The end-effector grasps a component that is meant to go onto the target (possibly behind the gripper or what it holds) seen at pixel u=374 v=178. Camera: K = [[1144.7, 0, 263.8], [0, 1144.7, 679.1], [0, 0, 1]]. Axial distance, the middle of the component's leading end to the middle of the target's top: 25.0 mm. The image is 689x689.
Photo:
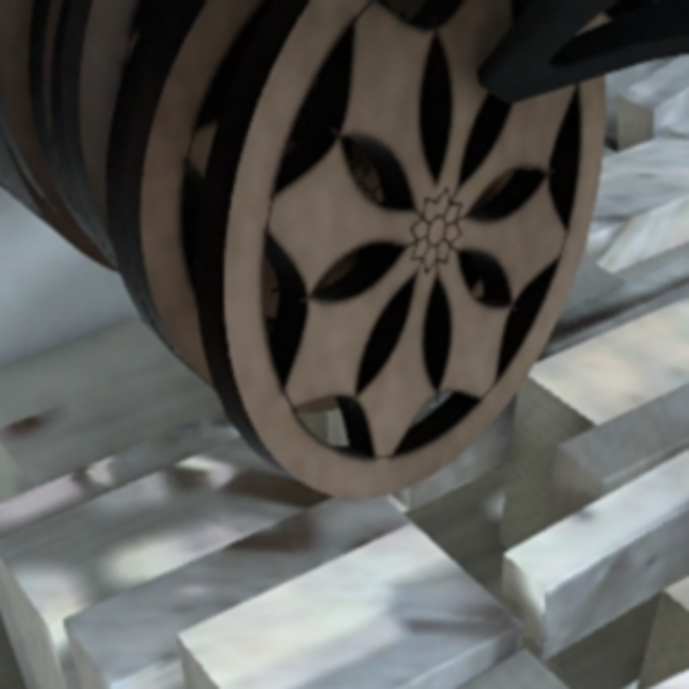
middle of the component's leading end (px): (406, 223)
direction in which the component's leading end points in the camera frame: [-0.68, -0.44, 0.59]
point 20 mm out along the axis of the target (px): (419, 206)
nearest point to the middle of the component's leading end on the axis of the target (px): (431, 214)
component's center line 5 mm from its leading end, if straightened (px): (418, 230)
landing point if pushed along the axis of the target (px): (349, 186)
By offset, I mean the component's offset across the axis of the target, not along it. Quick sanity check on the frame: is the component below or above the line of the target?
Below
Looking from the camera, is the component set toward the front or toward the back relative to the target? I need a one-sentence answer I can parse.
It is set toward the front.
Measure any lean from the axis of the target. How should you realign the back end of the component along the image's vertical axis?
Tilt it down
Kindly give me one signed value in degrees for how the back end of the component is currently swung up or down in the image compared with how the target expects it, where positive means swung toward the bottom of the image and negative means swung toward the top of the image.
-13°
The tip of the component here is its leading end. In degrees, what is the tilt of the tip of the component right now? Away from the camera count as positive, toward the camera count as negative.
-6°
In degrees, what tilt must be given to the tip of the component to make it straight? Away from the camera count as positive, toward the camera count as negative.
+6°
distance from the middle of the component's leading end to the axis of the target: 7.6 mm
